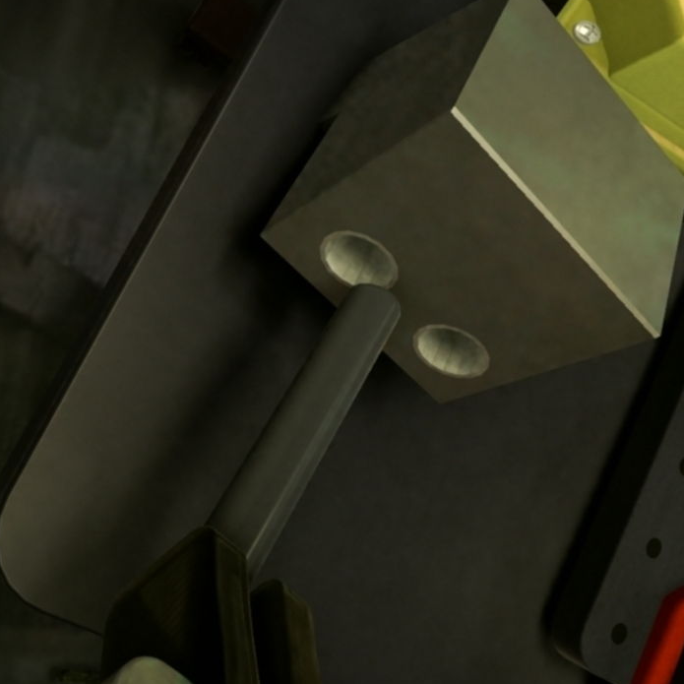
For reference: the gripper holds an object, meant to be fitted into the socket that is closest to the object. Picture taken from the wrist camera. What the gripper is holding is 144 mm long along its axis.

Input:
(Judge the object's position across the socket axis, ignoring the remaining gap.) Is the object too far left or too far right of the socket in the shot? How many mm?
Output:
Right, 7 mm

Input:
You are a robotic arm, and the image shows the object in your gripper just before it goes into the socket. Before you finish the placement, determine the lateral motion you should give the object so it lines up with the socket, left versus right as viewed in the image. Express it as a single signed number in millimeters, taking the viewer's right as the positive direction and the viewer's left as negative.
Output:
-7 mm

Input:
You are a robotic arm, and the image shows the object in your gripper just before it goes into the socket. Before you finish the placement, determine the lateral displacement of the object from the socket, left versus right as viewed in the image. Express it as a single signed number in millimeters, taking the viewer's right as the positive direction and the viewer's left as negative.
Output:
+7 mm

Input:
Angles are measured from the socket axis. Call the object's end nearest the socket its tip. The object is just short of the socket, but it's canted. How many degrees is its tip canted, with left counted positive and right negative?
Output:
-3°

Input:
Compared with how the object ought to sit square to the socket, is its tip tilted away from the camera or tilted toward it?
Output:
Toward it

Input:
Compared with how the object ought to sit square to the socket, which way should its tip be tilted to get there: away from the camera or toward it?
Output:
Away from the camera
